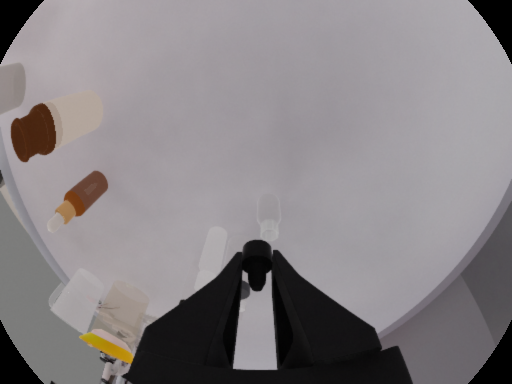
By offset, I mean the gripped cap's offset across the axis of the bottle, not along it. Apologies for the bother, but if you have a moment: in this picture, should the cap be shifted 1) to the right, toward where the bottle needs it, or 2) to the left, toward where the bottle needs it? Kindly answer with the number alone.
1
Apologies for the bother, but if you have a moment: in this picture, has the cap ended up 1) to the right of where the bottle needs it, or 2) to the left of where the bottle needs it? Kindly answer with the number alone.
2
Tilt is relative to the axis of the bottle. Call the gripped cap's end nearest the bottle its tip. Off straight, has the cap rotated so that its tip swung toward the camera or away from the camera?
Away from the camera
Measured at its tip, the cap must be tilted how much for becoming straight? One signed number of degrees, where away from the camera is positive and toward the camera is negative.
-3.1°
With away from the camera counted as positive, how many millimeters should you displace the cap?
7.7 mm
